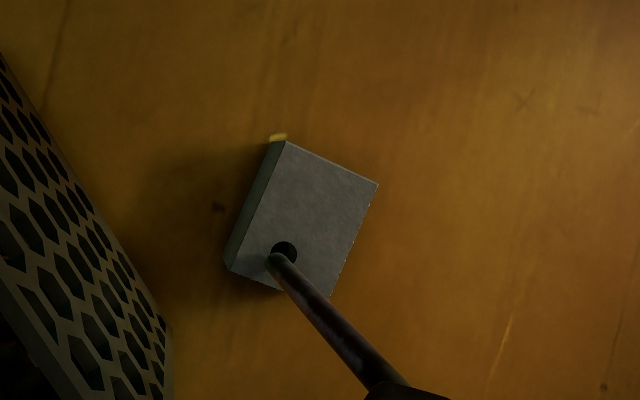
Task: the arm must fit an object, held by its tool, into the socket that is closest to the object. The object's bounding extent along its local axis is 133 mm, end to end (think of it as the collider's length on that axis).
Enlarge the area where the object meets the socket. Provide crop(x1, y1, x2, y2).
crop(220, 210, 320, 310)
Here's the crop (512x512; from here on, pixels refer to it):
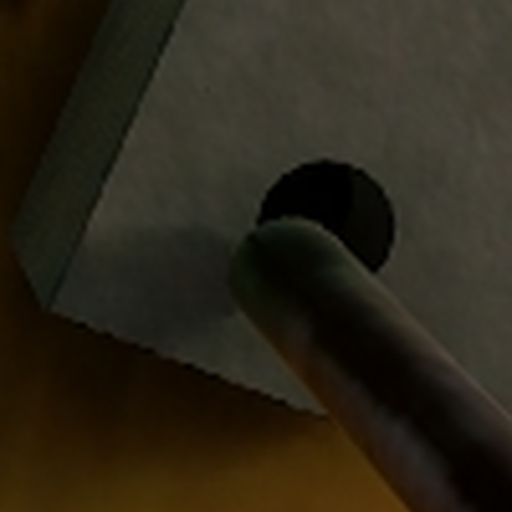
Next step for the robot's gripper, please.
Swing the object's tail end 8° left and 10° up in the image, pivoting on its leading end. Shift the object 5 mm right and 2 mm up in the image. Then guide it straight in.
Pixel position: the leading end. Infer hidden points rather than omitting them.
[276, 262]
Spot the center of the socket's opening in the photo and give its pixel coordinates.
[326, 227]
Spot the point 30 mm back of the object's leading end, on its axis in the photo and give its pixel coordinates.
[420, 422]
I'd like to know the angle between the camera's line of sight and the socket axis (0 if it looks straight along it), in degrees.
15°
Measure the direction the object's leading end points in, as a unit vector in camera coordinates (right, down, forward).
[-0.39, -0.26, 0.88]
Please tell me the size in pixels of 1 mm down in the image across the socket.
12.7
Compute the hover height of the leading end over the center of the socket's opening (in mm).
4 mm
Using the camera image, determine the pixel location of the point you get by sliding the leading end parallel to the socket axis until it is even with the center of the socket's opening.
[268, 253]
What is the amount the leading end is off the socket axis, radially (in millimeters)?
5 mm
